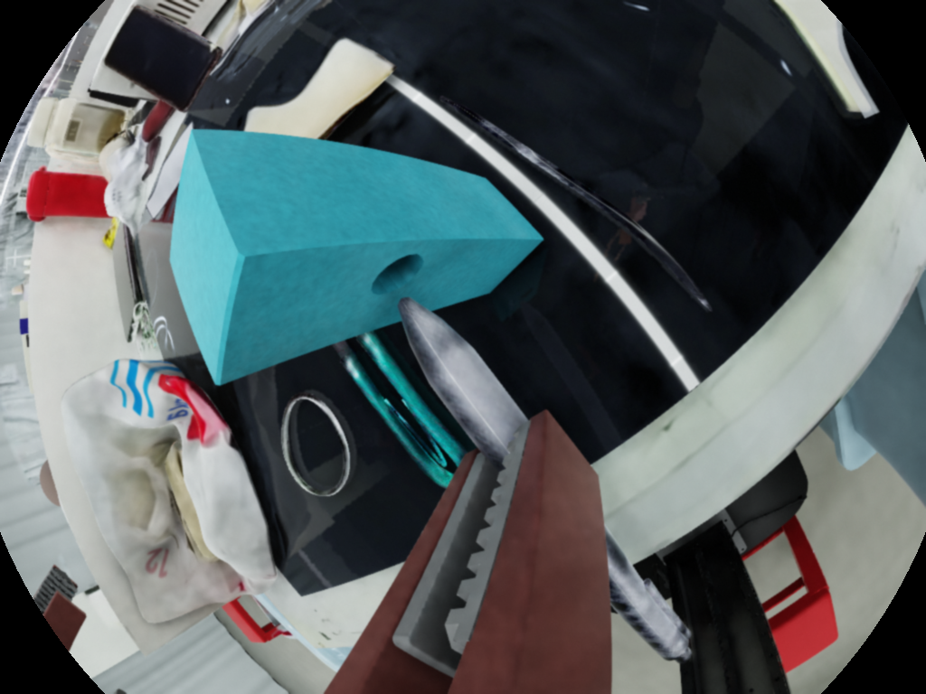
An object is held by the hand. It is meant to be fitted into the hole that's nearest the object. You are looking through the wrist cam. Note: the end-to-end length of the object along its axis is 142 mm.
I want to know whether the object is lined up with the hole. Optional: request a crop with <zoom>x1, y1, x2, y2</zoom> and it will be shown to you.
<zoom>320, 190, 590, 460</zoom>
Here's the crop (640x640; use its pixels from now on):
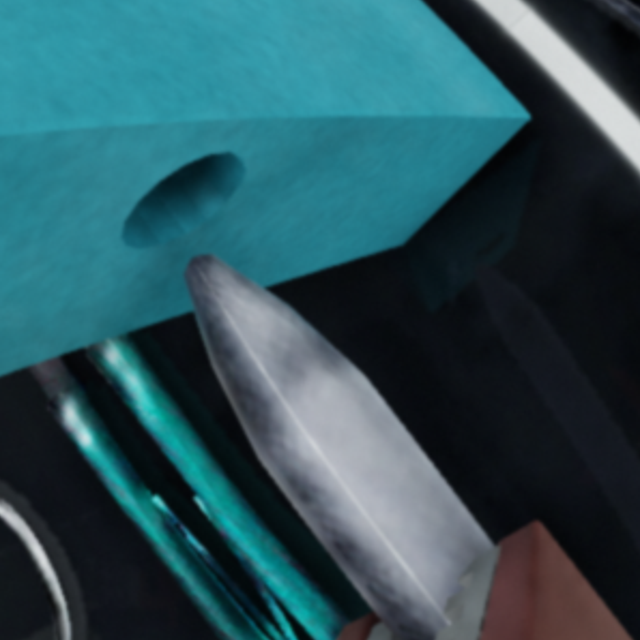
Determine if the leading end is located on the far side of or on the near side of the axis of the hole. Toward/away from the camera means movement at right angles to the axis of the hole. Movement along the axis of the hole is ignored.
far side
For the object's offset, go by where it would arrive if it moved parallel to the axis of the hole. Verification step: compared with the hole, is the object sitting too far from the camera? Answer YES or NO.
YES
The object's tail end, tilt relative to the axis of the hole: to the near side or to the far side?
far side
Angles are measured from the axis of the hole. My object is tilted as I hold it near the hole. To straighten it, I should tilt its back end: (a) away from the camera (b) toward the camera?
b
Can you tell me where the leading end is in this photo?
(191, 255)
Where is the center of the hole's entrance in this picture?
(185, 201)
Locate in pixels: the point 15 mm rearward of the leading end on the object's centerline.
(303, 404)
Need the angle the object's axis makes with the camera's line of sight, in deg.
77.3
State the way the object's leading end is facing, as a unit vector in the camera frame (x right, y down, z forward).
[-0.61, -0.80, 0.00]
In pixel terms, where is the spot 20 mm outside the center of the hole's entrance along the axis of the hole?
(349, 414)
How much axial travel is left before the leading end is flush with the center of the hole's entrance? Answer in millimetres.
1.7 mm
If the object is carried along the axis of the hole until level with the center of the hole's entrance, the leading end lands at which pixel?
(179, 240)
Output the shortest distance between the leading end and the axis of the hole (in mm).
6.0
